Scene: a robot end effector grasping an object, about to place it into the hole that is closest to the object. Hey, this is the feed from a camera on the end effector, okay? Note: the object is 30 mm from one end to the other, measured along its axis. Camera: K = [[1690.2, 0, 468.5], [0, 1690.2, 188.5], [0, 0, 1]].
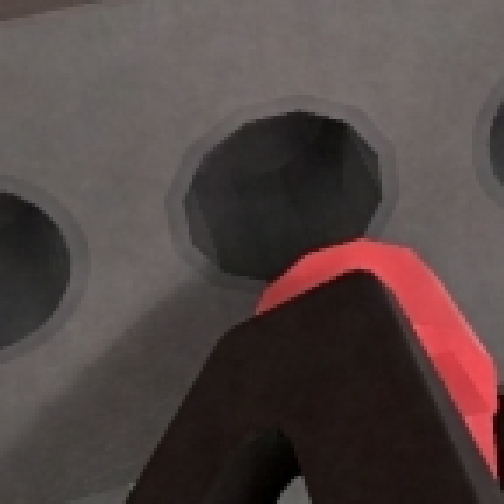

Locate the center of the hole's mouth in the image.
[285, 199]
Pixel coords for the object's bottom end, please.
[342, 323]
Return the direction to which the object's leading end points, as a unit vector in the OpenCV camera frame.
[-0.38, -0.48, 0.79]
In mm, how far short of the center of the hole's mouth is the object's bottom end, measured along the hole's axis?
14.1 mm
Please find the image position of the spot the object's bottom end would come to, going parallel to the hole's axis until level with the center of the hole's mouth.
[302, 230]
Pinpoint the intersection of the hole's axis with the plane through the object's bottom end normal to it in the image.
[325, 291]
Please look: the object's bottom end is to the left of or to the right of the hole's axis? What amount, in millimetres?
right, 0.3 mm
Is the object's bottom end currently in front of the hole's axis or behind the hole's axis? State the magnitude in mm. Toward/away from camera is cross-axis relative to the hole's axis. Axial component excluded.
behind, 4.0 mm
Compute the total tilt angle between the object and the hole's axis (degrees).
5°
